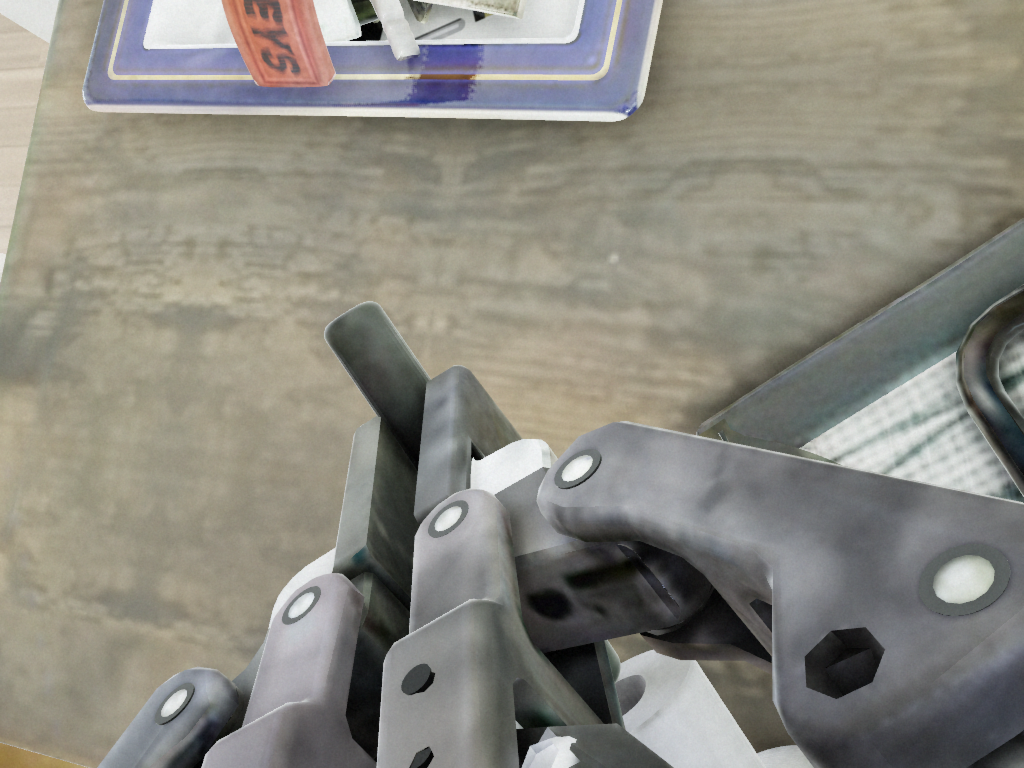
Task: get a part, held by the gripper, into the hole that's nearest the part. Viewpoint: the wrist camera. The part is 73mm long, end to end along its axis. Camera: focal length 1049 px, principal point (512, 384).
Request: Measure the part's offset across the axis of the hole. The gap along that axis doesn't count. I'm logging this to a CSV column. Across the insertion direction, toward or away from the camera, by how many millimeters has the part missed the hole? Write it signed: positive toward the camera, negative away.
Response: -2.4

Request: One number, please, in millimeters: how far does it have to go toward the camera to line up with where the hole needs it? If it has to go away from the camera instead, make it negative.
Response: +2.4 mm

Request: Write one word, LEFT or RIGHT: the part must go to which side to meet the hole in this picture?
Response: RIGHT

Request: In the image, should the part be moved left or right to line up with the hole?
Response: Right
